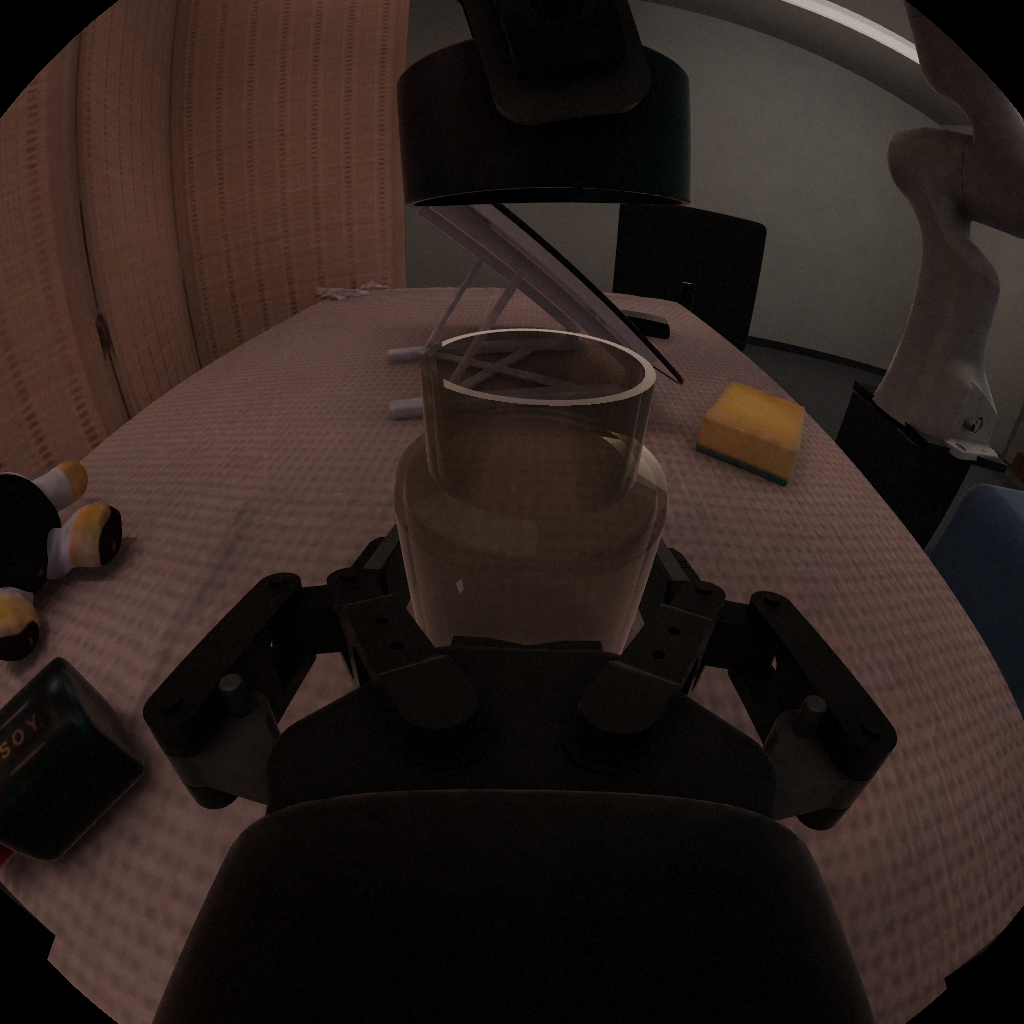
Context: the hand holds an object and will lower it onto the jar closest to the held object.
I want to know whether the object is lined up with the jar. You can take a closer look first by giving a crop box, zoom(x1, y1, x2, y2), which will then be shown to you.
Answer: zoom(400, 10, 850, 460)
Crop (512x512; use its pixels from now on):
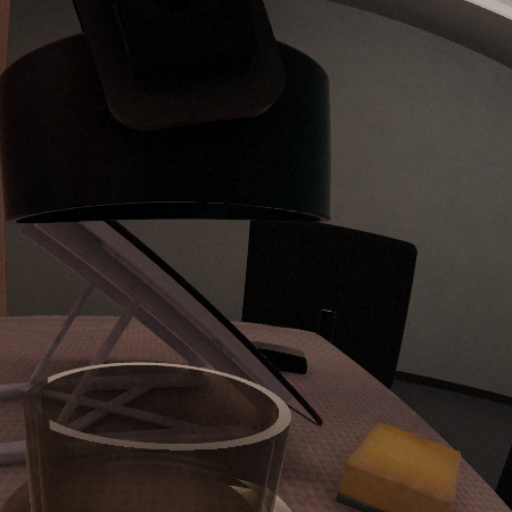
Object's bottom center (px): (168, 212)
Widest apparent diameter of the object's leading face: 325 px
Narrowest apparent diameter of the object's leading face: 24 px
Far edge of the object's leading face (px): (167, 219)
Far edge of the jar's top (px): (159, 362)
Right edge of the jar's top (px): (289, 406)
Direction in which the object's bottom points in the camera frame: [0.04, 0.80, 0.60]
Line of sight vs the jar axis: 72°
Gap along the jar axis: 37.7 mm
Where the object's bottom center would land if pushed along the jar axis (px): (159, 394)

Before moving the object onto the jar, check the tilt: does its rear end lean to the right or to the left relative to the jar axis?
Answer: Left

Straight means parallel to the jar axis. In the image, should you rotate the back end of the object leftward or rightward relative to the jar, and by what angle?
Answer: Rightward, 4°

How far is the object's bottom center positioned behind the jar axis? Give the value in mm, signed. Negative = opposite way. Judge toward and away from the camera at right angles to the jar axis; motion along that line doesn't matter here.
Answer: 0.9

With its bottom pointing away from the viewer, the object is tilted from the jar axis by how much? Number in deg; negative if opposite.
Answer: 0
